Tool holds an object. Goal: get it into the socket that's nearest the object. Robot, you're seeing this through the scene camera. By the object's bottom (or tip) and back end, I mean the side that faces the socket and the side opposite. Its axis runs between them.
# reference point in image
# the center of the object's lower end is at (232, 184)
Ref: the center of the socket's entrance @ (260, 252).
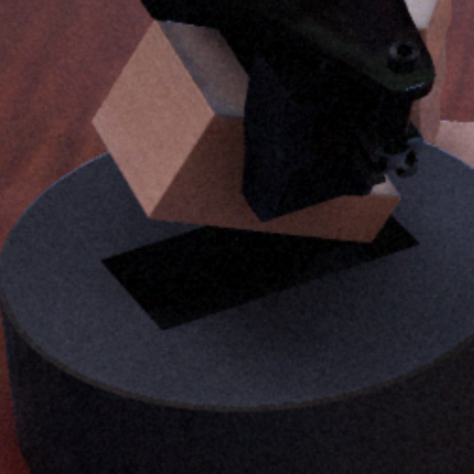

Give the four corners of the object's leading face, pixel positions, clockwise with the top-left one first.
(89, 122), (310, 151), (371, 244), (147, 220)
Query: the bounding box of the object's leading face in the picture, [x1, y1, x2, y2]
[89, 122, 371, 244]
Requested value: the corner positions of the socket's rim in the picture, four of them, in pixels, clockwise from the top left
(99, 260), (352, 178), (421, 244), (162, 331)
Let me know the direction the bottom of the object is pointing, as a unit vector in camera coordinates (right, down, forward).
[-0.50, 0.72, 0.48]
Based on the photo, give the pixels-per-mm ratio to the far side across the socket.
2.6
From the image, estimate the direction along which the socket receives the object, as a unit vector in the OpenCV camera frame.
[0.04, 0.83, 0.56]
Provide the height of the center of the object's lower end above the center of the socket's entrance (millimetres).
18.8
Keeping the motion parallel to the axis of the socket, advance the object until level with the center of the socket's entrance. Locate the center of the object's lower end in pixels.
(238, 259)
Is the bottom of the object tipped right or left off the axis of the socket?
left
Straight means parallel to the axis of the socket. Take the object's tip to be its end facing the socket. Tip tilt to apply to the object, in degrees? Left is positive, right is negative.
-32°
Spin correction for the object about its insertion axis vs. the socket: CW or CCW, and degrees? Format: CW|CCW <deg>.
CW 2
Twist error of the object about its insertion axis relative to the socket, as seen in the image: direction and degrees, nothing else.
counterclockwise 2°
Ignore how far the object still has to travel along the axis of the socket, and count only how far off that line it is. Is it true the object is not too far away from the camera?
Yes
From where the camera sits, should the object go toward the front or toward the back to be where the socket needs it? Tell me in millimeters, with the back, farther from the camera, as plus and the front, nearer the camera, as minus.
+2.2 mm
